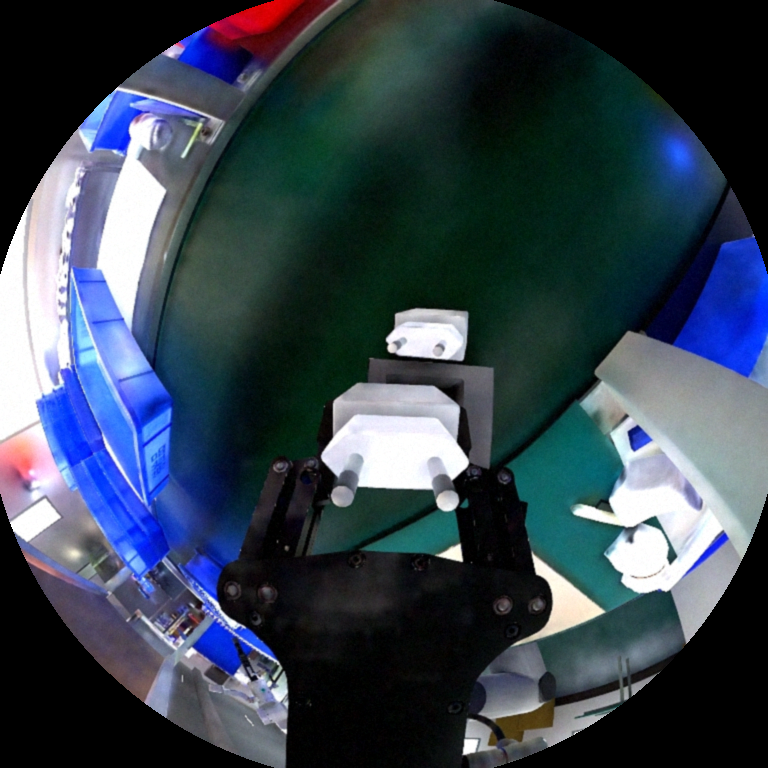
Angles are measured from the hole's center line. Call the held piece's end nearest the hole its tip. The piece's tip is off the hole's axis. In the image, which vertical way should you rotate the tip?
Down
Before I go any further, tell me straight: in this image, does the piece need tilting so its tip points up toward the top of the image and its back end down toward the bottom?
No
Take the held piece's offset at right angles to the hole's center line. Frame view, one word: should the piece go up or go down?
up
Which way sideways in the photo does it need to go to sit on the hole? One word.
right
